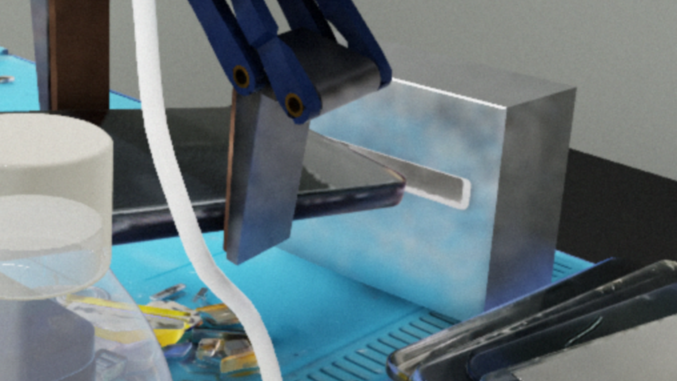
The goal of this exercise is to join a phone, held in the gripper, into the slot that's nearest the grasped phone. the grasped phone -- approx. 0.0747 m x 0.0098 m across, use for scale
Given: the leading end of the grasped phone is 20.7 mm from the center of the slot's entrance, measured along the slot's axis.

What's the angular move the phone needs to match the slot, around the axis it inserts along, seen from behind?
8 degrees counterclockwise

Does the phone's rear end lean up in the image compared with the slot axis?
yes

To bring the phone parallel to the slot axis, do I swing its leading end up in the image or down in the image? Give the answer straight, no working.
up

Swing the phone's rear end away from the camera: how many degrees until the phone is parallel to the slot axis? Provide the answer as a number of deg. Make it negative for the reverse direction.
5

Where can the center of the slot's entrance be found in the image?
[379, 167]

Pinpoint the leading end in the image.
[337, 154]

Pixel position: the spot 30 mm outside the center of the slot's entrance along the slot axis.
[327, 184]

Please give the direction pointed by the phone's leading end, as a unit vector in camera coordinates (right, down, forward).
[0.57, -0.05, 0.82]

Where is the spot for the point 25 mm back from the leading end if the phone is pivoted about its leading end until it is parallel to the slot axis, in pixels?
[290, 167]

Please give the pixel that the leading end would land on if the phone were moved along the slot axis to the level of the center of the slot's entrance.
[372, 143]

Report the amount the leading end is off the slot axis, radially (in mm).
9.3
